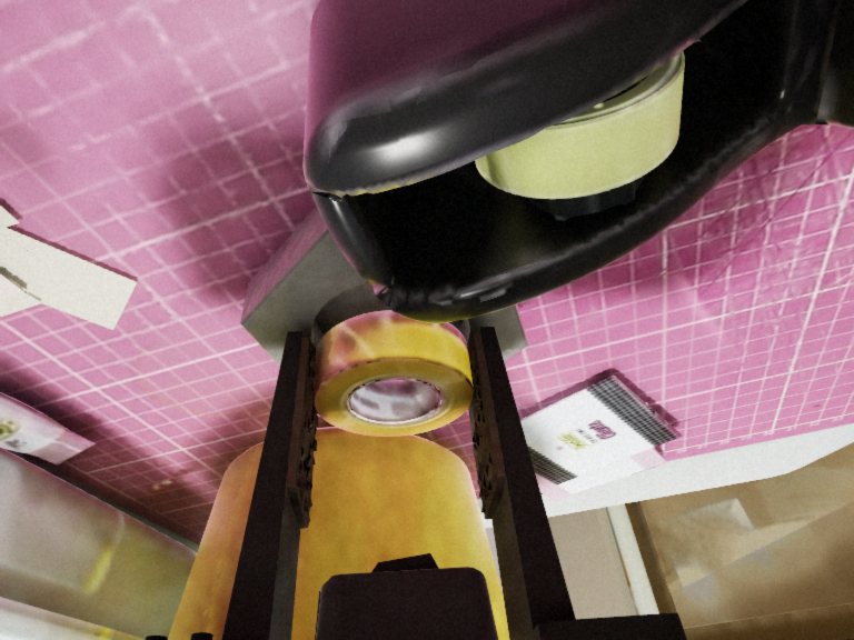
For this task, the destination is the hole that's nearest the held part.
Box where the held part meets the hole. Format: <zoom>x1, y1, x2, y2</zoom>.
<zoom>250, 190, 540, 480</zoom>
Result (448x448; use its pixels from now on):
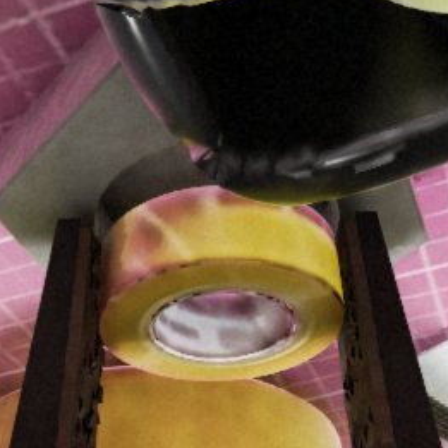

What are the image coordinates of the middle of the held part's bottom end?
(219, 255)

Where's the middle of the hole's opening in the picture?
(218, 226)

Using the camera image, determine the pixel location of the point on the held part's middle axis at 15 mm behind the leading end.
(222, 324)

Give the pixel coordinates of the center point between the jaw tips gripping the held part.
(219, 262)

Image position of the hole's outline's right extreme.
(338, 222)

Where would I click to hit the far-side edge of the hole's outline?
(220, 296)

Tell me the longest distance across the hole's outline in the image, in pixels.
244 px

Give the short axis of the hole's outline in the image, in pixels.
156 px

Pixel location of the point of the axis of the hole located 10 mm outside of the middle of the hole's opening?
(219, 267)

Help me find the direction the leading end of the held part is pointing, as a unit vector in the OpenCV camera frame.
[-0.07, -0.80, 0.59]

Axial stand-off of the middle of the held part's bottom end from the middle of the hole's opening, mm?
5 mm

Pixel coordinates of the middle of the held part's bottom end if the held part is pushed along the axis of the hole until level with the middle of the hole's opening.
(218, 234)

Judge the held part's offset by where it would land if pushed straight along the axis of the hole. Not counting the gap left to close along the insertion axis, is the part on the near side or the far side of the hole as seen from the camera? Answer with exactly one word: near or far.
far

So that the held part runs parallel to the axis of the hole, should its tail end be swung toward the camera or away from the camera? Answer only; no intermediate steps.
Toward

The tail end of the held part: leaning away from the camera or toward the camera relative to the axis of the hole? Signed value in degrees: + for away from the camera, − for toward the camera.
5
